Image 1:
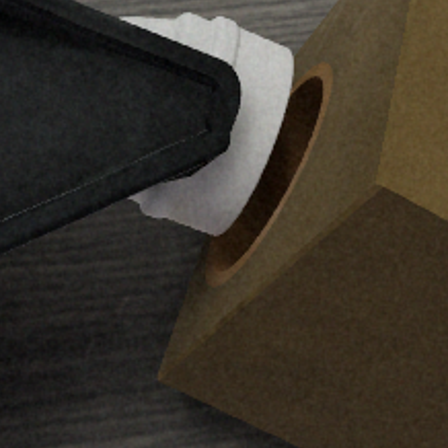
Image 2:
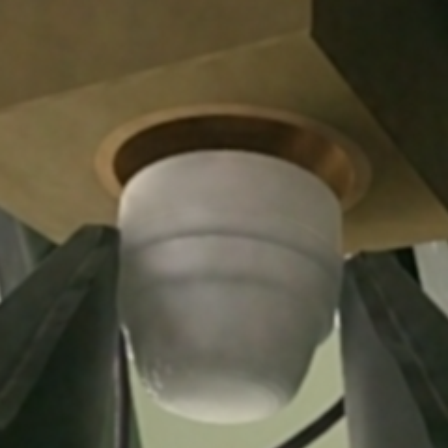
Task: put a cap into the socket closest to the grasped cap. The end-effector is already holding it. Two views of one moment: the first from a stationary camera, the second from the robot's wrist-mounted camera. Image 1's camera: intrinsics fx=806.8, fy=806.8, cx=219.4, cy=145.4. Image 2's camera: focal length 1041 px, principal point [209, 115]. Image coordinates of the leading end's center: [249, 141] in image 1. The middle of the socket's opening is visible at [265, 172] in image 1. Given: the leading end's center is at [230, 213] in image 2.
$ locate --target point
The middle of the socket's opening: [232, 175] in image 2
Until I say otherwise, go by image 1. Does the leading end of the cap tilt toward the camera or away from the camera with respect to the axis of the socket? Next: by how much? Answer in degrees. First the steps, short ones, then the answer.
If it were straight, the cap would be seen about 79° from end-on
It's seen about 78° from end-on
Its rear end leans 79 - 78 = 1° toward the camera, so its leading end points away from the camera
So: away, 1°
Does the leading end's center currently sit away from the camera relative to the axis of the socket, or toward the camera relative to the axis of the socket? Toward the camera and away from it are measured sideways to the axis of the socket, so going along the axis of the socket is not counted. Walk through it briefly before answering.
Image 1: leading end at [249, 141], socket at [265, 172]
Image 2: leading end at [230, 213], socket at [232, 175]
Let g be the gap along the axis, d the offset away from image 1's camera, and s the offset downward in image 1
s ≈ -3.4 mm
In image 1 it looks 4.7 mm out along the axis: 0.98 g + 0.22 d = 4.7
In image 2 it looks 0.0 mm across the axis (right is positive): 0.98 d + 0.2 s = 0.0
Solving: g = 4.6 mm, d = 0.7 mm
So: away
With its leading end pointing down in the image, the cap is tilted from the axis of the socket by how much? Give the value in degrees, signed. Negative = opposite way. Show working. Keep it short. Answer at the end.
Leading end at [249, 141]
10 mm back along its center line: [195, 120]
If it were straight, that would be at [197, 114]
The difference has a component of 6.7 px down in the image
At about 6.0 px/mm, that's 6.7 / 6.0 = 1.1 mm
Its rear end leans asin(1.1 / 10) = 6° that way, so its leading end points up in the image
So: -6
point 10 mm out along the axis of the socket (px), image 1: [213, 145]
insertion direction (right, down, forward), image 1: [0.87, 0.46, 0.15]
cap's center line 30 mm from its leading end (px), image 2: [219, 400]
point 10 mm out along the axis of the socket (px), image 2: [229, 235]
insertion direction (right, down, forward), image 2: [0.06, -0.86, 0.51]
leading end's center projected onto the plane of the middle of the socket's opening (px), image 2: [232, 185]
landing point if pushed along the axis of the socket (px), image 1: [273, 154]
